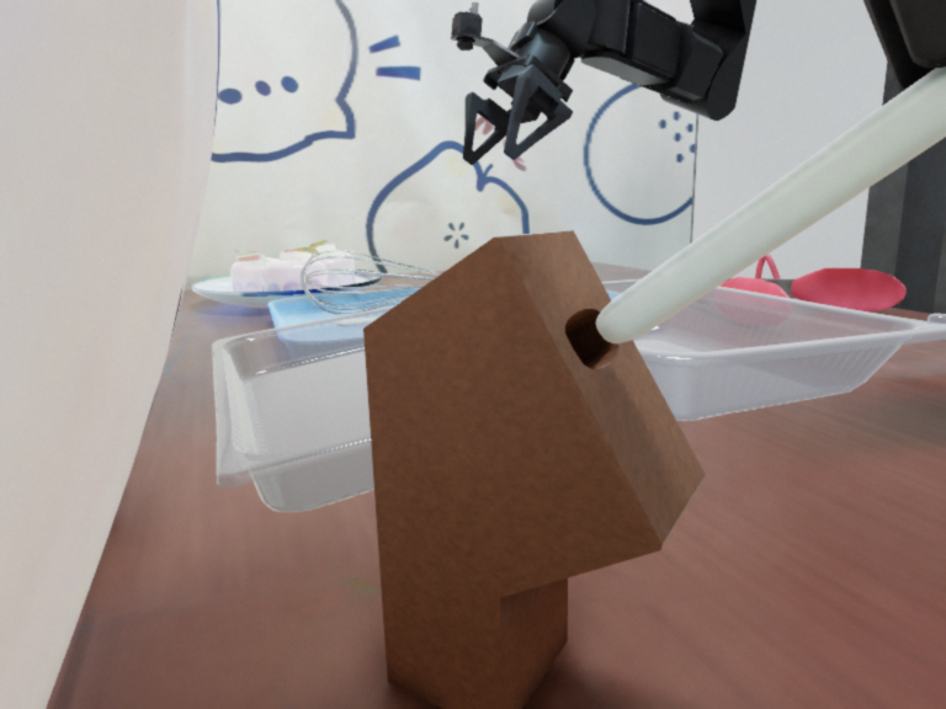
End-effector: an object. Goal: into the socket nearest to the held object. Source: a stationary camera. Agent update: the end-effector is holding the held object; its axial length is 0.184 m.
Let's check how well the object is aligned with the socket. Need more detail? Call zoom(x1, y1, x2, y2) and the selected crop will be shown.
zoom(436, 20, 946, 530)
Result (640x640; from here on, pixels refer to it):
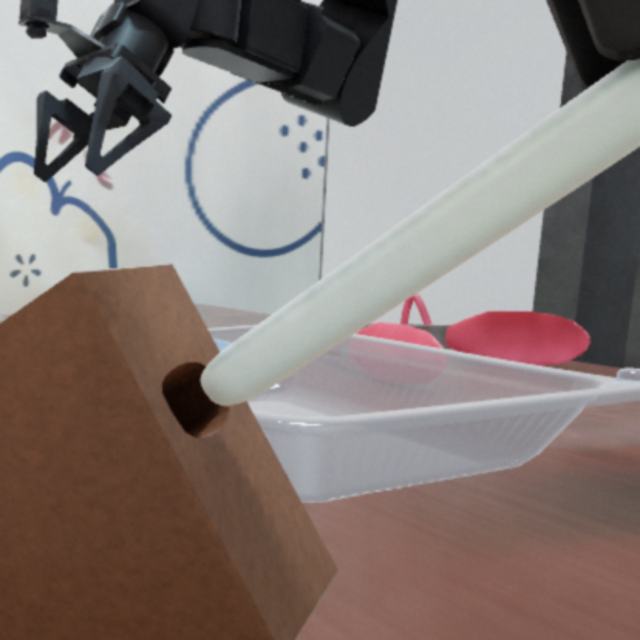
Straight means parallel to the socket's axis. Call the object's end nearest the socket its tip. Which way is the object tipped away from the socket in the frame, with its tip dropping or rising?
dropping
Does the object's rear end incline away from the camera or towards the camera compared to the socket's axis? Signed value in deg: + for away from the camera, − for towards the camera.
-3
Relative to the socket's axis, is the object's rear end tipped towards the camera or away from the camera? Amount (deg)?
Towards, 3°
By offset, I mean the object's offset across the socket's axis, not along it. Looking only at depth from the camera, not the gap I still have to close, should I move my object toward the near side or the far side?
Toward the far side.
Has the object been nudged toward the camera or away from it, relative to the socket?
Toward it
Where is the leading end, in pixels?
[211, 392]
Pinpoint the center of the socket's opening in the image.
[197, 398]
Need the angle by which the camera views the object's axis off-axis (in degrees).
65°
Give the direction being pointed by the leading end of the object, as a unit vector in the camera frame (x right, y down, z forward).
[-0.64, 0.51, 0.57]
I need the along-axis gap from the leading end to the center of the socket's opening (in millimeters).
3 mm
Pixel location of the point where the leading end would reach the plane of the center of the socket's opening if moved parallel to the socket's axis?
[194, 402]
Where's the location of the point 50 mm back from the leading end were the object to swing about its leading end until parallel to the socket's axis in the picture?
[584, 196]
